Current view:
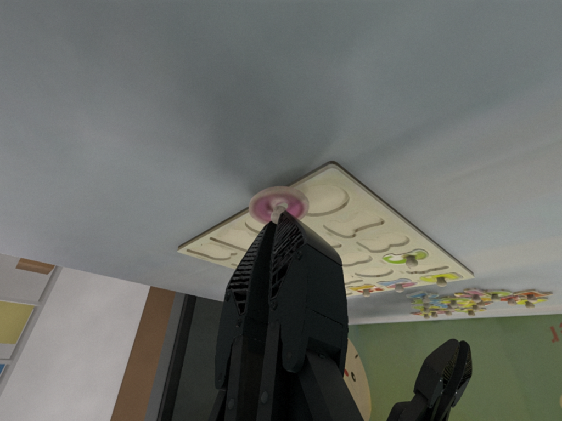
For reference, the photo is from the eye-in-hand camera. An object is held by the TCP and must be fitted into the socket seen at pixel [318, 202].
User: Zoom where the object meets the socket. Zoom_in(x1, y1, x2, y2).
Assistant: zoom_in(180, 80, 420, 320)
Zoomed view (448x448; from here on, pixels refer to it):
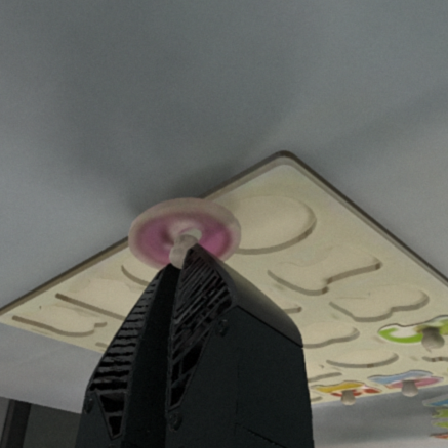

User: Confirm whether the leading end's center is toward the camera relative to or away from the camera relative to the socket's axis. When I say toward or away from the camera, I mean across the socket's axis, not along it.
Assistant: toward

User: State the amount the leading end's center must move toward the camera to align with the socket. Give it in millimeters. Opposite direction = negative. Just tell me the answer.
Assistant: -6

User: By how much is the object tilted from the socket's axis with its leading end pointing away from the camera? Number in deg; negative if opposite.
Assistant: +7

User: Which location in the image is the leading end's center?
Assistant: (182, 235)

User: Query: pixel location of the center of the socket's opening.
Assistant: (258, 228)

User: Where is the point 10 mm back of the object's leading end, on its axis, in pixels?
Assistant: (181, 256)

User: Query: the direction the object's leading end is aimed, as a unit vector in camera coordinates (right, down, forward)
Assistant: [0.06, -0.80, 0.60]

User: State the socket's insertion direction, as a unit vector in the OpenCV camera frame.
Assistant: [0.05, -0.86, 0.50]

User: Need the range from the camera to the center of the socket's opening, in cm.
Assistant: 19.3 cm

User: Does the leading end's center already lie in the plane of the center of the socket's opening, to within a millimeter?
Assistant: no

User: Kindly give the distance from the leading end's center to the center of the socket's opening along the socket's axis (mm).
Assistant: 8 mm

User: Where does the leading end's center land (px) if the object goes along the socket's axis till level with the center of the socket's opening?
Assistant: (184, 218)
